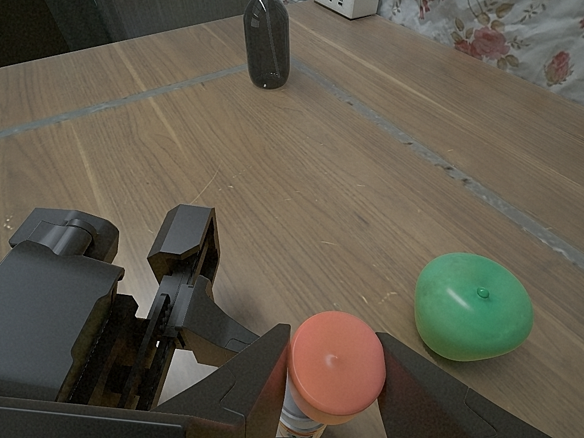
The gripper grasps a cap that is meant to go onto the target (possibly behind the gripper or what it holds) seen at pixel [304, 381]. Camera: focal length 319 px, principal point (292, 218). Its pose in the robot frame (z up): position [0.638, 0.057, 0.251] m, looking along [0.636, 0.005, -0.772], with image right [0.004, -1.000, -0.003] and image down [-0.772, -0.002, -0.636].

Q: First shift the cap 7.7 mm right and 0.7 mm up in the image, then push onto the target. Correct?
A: No. That move goes the wrong way. Tilt the cap's rear end 3° up in the image, pivoting on its lower end. Move the cap 7.7 mm left and 0.7 mm up in the image. Then guide it straight on.
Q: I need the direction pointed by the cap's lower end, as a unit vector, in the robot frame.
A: [0.05, 0.00, -1.00]
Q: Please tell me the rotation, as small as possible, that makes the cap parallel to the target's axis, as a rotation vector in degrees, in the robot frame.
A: [0, 3, 0]
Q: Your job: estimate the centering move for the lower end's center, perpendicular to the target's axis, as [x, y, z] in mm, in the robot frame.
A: [0.7, 7.7, 0.0]
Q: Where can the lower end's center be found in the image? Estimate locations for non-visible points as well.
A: (328, 376)
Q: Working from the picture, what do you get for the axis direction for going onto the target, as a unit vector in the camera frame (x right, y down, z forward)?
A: [0.00, 0.64, 0.77]
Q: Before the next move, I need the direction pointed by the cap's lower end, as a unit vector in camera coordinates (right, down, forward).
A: [0.00, 0.60, 0.80]
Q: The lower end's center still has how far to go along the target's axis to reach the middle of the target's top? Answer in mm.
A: Unclear when looking along the axis: probably 0 to 14 mm. A side view would help.
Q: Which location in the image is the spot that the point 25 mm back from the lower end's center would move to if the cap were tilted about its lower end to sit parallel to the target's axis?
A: (336, 352)
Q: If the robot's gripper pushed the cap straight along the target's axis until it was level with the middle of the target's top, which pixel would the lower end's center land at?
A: (326, 384)
